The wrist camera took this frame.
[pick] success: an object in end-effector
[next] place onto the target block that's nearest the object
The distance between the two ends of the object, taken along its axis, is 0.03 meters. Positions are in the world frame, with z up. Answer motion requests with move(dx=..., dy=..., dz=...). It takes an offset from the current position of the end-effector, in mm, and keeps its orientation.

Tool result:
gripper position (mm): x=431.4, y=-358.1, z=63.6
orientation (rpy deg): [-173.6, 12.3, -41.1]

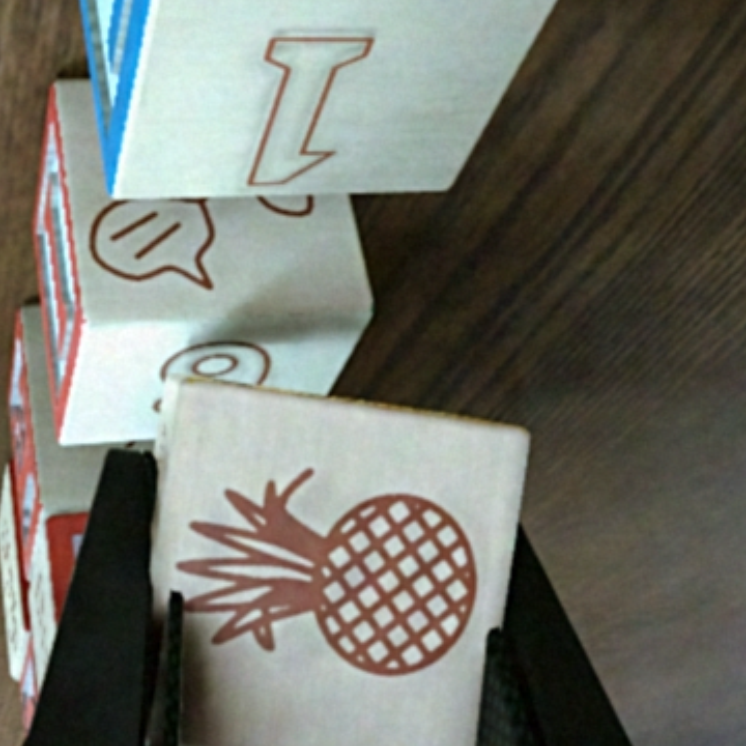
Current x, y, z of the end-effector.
x=431.4, y=-358.1, z=63.6

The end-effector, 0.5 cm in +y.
move(dx=0.0, dy=5.0, dz=0.0)
